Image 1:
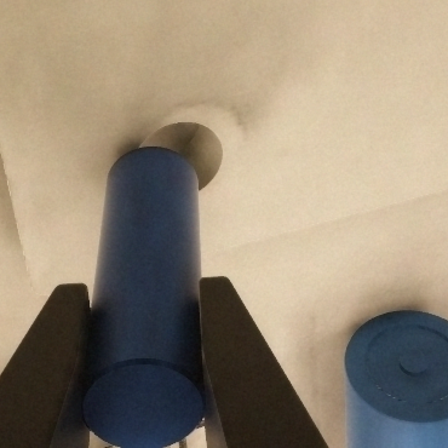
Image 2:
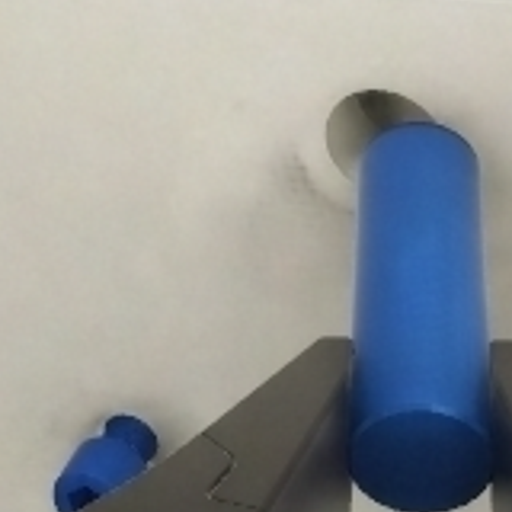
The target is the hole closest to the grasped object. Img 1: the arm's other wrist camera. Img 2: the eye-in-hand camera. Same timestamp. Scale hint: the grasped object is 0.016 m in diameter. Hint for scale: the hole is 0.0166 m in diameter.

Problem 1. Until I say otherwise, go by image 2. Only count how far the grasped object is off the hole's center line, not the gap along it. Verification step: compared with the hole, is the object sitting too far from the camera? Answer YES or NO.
NO
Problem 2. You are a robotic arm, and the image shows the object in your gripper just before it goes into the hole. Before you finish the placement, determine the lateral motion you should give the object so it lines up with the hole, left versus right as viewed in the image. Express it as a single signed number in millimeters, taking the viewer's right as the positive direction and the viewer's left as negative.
-5.4 mm
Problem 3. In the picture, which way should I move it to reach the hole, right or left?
left
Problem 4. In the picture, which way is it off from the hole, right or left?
right
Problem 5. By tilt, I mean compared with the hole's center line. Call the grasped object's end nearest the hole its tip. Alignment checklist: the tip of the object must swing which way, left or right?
right
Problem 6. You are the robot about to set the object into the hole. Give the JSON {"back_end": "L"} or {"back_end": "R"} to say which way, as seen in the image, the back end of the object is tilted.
{"back_end": "R"}
